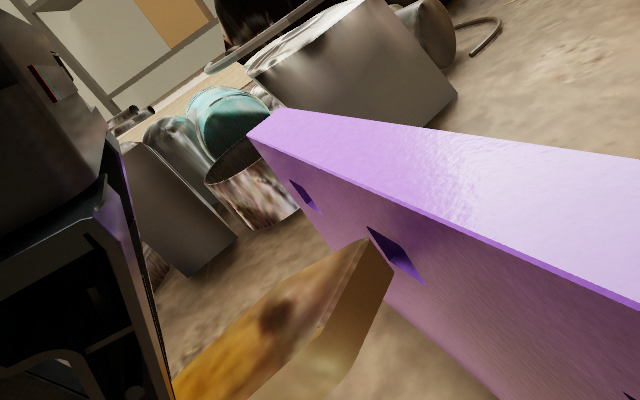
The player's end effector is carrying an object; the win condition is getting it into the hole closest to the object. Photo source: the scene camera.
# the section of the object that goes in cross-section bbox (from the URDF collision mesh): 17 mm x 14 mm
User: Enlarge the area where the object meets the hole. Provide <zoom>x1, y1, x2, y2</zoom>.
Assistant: <zoom>200, 70, 530, 400</zoom>
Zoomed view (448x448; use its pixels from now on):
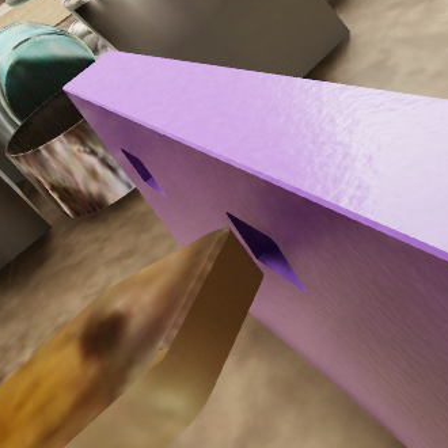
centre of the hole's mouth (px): [264, 250]
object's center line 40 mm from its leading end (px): [89, 397]
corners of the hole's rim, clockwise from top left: [223, 209], [274, 240], [309, 295], [256, 259]
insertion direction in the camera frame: [0.76, -0.63, 0.16]
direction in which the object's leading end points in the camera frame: [0.73, -0.66, 0.15]
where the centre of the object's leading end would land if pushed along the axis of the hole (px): [258, 236]
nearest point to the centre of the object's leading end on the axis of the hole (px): [252, 261]
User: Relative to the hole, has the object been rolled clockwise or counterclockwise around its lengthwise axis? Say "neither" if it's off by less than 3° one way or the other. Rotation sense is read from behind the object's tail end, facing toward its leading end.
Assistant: neither
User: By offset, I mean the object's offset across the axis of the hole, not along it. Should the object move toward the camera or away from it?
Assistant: away
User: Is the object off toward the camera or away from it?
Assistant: toward
